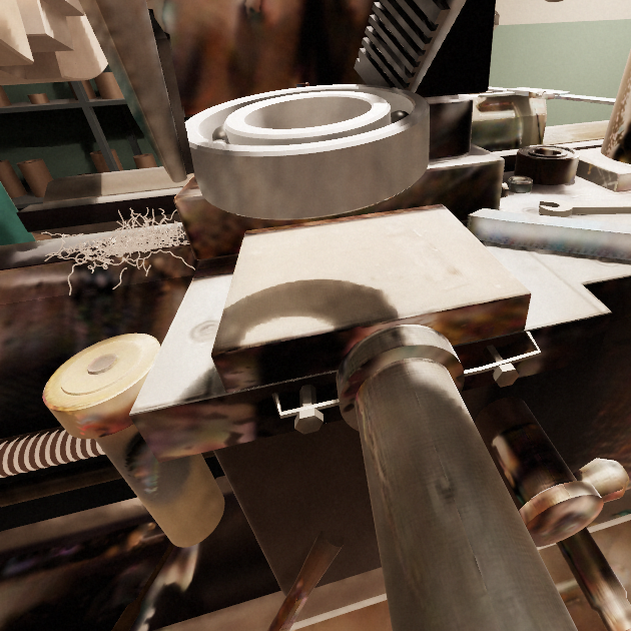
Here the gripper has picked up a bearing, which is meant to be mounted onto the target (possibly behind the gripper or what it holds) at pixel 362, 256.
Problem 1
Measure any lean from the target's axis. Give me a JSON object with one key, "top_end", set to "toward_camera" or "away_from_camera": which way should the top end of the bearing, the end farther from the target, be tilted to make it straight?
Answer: {"top_end": "away_from_camera"}

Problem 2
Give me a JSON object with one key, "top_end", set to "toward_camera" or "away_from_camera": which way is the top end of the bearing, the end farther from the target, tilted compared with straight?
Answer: {"top_end": "toward_camera"}

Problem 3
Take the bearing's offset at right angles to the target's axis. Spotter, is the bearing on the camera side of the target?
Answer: Yes

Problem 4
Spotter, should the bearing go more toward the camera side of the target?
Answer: No

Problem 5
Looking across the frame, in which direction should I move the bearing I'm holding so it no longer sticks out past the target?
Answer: To the right.

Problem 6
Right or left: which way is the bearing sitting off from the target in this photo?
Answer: left

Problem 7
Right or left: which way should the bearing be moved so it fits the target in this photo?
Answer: right
